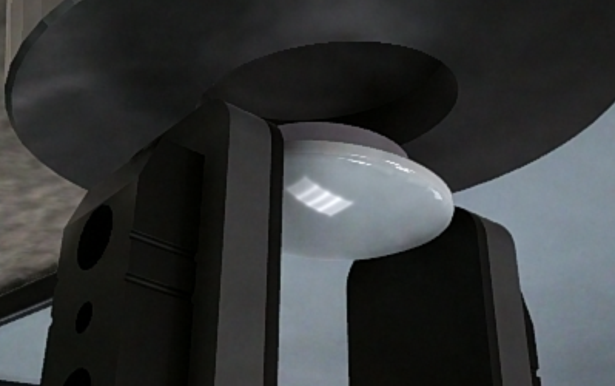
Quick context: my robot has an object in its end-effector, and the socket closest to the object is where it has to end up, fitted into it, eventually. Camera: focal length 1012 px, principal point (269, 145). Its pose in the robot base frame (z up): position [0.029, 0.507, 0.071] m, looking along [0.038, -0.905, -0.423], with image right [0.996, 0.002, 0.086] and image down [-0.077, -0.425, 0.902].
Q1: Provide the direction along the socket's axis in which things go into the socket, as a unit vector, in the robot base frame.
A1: [0.00, 0.00, -1.00]

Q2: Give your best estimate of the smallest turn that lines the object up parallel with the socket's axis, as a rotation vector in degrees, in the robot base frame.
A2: [1, 11, 0]

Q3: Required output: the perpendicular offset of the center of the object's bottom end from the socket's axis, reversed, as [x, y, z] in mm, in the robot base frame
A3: [0.4, 3.5, 0.0]

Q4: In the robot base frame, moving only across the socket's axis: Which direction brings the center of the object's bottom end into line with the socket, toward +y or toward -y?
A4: +y

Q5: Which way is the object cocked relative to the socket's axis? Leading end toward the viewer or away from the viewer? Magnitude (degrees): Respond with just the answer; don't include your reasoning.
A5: away, 1.8 degrees

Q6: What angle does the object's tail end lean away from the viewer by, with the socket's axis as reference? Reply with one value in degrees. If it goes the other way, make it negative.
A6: -1.8

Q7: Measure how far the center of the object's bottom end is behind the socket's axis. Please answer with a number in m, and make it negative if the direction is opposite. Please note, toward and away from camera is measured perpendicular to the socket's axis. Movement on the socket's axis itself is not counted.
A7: +0.0035

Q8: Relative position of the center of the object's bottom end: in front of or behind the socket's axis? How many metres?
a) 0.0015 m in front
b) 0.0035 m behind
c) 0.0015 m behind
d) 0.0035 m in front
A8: b

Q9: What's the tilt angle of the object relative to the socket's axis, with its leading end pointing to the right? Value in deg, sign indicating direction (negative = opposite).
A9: +10.4
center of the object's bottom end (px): (325, 160)
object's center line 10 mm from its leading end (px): (319, 240)
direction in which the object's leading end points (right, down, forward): [0.10, -0.90, 0.43]
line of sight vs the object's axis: 64.9 degrees
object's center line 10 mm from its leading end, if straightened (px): (335, 241)
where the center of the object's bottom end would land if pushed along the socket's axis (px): (321, 124)
